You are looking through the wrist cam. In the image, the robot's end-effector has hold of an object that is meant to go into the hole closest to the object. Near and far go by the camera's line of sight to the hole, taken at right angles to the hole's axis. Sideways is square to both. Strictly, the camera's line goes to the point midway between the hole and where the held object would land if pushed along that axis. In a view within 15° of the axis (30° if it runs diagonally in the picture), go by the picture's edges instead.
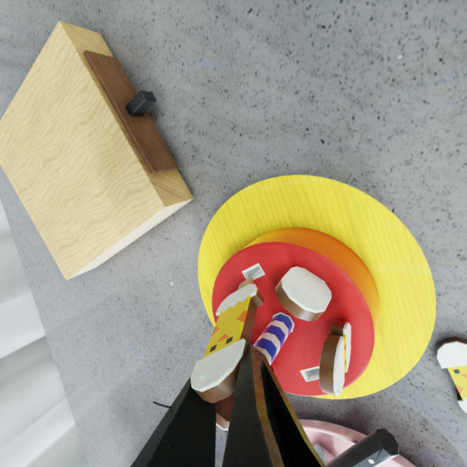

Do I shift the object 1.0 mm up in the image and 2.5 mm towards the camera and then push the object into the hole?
No. Tilt the object's tail end 15.6° up in the image and 8.3° away from the camera, pivoting on its leading end. Then make that move, and guide it straight in.
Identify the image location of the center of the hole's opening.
(253, 272)
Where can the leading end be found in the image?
(247, 280)
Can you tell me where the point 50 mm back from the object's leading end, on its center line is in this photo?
(231, 333)
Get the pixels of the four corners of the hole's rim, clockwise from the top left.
(243, 272), (258, 265), (263, 273), (248, 280)
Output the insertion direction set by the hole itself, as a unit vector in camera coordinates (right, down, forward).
[0.47, -0.26, 0.85]
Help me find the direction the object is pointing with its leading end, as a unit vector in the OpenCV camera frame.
[0.18, -0.36, 0.91]
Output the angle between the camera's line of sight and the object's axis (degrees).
30.8°
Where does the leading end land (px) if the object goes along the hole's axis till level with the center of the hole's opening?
(251, 276)
